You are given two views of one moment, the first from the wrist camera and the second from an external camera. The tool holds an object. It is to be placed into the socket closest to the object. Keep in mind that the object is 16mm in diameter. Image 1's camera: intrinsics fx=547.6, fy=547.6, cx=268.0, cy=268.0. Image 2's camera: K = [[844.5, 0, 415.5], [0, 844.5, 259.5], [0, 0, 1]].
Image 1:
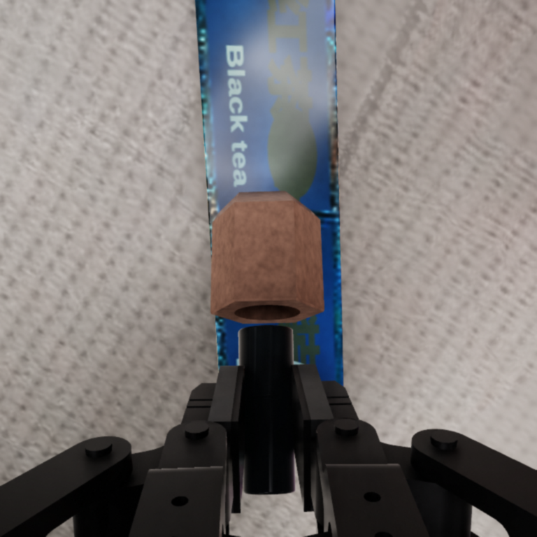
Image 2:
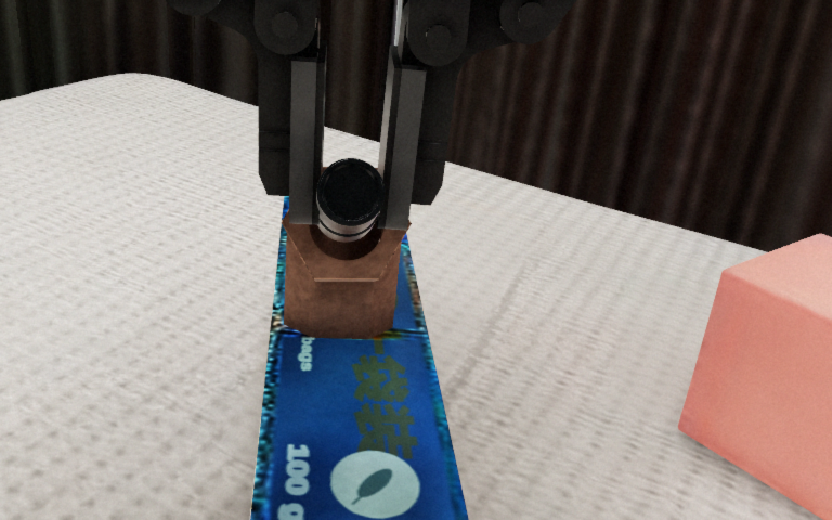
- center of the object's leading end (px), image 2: (345, 211)
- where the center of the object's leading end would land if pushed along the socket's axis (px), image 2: (345, 213)
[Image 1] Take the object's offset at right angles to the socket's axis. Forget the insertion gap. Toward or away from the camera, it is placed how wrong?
Too much toward the camera
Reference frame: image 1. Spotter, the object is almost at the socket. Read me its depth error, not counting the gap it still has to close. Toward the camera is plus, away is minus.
+2.5 mm
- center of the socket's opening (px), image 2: (346, 222)
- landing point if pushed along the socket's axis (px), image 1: (265, 311)
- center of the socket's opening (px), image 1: (267, 312)
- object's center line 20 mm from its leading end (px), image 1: (267, 400)
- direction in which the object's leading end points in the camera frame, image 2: [-0.11, 0.03, 0.99]
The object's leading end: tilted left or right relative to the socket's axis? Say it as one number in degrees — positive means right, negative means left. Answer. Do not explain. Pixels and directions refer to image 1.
-1
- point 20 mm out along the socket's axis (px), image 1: (268, 380)
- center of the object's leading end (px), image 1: (265, 330)
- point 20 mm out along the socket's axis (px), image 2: (348, 215)
